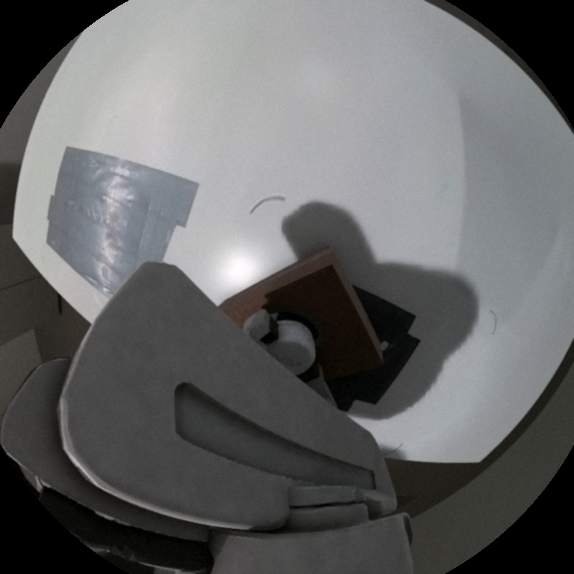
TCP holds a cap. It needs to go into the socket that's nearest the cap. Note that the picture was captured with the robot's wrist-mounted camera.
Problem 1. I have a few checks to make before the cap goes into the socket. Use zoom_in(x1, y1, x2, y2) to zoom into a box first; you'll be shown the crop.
zoom_in(240, 250, 350, 360)
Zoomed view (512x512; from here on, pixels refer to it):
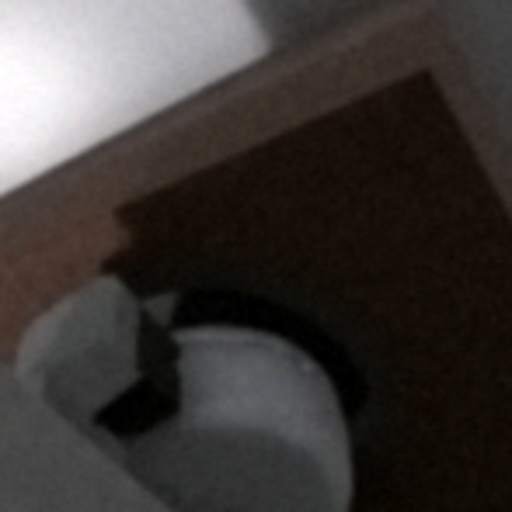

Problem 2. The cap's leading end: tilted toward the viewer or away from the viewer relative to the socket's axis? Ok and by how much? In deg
away, 8°

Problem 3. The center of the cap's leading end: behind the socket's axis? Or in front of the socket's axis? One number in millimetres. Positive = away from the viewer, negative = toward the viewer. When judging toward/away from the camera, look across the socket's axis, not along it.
-1.9

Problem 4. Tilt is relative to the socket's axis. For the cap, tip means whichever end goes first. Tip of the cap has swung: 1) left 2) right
1

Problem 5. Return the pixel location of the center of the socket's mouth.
(228, 399)

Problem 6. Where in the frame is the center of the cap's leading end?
(211, 428)

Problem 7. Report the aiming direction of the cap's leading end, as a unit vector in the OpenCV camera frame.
[-0.08, -0.45, 0.89]

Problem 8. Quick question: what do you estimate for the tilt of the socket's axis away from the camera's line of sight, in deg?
44°

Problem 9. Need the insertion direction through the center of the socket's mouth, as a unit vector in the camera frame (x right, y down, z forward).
[0.22, -0.50, 0.84]

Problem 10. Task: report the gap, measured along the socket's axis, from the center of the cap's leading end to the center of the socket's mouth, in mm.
9.3 mm

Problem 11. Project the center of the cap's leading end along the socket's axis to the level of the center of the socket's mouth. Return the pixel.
(224, 389)

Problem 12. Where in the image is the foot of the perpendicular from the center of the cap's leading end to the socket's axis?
(216, 438)
